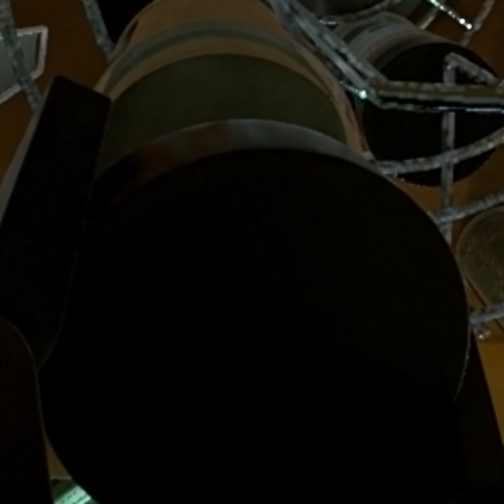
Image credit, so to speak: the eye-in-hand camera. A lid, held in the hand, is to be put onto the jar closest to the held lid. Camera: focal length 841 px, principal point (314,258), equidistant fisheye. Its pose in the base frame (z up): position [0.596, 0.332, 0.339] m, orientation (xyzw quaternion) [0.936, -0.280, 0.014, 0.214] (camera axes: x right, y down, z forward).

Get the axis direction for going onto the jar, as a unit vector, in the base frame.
[0.00, 0.00, -1.00]
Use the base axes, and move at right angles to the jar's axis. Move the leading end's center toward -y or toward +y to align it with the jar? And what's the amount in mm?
+y, 4.9 mm
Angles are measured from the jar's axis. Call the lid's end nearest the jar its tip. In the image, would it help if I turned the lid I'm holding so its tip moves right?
Yes
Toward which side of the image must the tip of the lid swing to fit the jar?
Right
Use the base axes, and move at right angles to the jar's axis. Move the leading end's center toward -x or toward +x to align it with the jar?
+x
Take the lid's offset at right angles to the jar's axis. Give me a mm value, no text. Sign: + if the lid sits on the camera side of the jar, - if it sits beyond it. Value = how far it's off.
-5.6
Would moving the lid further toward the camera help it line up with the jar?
Yes
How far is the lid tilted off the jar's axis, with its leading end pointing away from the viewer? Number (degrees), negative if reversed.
1
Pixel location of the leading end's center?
(238,319)
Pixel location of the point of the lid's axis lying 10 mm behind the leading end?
(256,361)
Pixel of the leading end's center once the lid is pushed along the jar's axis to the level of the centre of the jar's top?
(223,207)
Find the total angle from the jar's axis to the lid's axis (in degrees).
7°
